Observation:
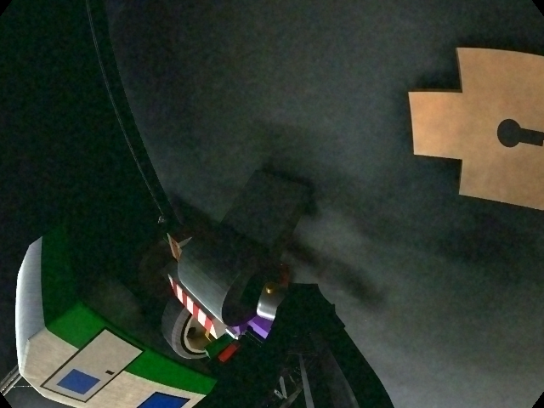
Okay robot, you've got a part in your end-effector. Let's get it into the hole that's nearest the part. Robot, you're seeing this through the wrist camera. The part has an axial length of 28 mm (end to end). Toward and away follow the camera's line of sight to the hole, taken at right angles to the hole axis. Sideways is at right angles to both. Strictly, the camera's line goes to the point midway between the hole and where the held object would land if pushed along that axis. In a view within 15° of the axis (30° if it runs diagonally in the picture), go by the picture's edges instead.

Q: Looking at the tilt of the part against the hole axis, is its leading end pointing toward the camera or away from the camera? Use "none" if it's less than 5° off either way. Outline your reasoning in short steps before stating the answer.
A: If it were straight, the part would be seen about 66° from end-on
It's seen about 79° from end-on
Its back end leans 79 - 66 = 13° away from the camera, so its leading end points toward the camera
Final answer: toward
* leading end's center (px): x=262, y=298
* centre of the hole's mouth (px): x=254, y=293
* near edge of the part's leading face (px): x=260, y=294
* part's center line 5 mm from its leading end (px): x=271, y=301
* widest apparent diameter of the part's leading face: 36 px
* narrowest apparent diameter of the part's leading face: 7 px
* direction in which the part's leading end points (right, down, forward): [-0.95, -0.20, 0.25]
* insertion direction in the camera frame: [-0.76, -0.33, 0.56]
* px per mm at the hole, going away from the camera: 0.8
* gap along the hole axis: 5.7 mm
